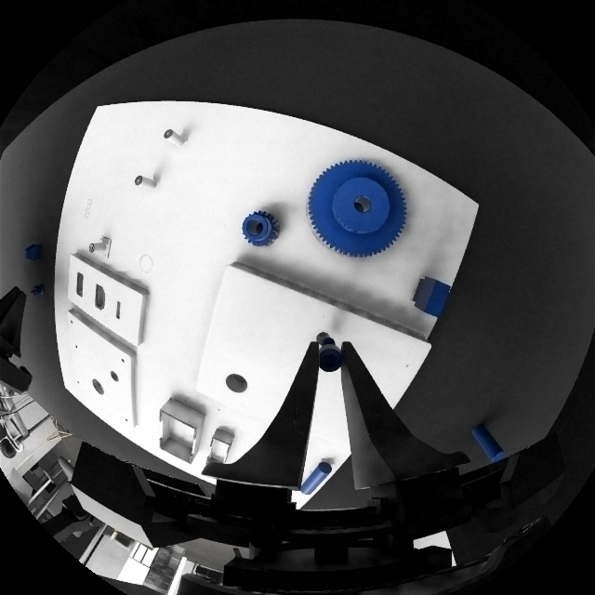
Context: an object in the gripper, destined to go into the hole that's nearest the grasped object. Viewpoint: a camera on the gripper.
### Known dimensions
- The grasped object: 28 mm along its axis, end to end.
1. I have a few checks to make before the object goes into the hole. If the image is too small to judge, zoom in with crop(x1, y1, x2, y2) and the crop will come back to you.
crop(270, 290, 370, 390)
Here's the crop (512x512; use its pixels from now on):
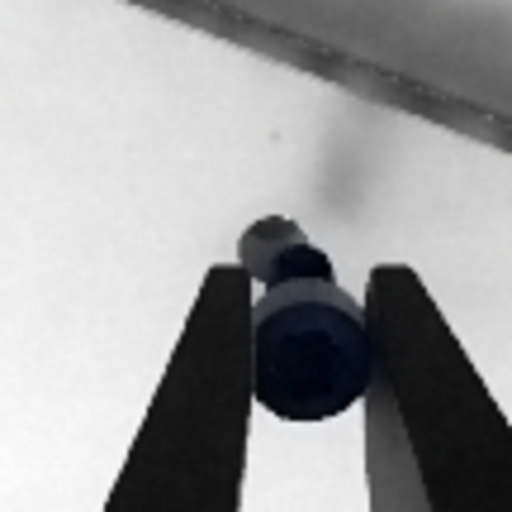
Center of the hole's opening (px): (274, 250)
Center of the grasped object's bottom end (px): (299, 274)
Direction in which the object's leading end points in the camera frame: [0.09, -0.12, 0.99]
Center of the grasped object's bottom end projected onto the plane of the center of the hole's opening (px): (296, 250)
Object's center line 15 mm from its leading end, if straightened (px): (305, 330)
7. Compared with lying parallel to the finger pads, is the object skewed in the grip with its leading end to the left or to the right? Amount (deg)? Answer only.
3° right
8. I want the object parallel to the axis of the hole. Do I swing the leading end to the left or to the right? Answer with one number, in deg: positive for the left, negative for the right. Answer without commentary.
0
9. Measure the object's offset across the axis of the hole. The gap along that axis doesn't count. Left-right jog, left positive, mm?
2.7 mm
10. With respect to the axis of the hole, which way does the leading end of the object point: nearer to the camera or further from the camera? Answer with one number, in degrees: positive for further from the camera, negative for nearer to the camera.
6
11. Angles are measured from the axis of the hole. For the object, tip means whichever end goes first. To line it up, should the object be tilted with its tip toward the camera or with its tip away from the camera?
Tilt it 6° with its tip toward the camera.
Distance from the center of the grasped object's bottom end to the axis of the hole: 0.27 cm
